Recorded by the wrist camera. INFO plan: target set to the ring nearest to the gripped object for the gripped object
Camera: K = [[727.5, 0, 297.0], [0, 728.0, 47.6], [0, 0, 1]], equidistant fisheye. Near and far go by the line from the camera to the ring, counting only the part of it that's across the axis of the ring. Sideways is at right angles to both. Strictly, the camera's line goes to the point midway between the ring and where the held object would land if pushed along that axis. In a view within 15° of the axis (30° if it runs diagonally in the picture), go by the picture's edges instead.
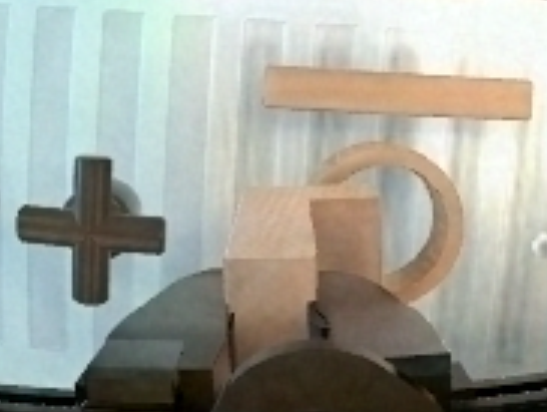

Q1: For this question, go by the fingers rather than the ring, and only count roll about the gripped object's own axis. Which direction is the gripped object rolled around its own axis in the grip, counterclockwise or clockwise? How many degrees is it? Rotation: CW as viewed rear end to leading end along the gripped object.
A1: 0°
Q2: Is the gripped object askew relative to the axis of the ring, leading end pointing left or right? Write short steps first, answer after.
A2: Leading end at (310, 244)
30 mm back along its center line: (315, 286)
If it were straight, that would be at (324, 281)
The difference has a component of 10.6 px left
At about 5.2 px/mm, that's 10.6 / 5.2 = 2.0 mm
Its rear end leans asin(2.0 / 30) = 4° that way, so its leading end points right
Final answer: right
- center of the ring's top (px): (384, 230)
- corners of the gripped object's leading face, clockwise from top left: (243, 187), (372, 182), (374, 297), (248, 302)
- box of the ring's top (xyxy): [300, 146, 464, 310]
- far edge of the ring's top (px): (425, 296)
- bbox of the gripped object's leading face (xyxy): [243, 182, 374, 302]
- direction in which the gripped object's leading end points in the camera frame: [-0.02, -0.01, 1.00]
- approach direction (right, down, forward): [-0.08, 0.02, 1.00]
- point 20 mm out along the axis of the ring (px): (402, 251)
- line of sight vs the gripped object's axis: 16°
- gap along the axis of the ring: 2.1 mm
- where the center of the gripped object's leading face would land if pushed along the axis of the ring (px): (309, 242)
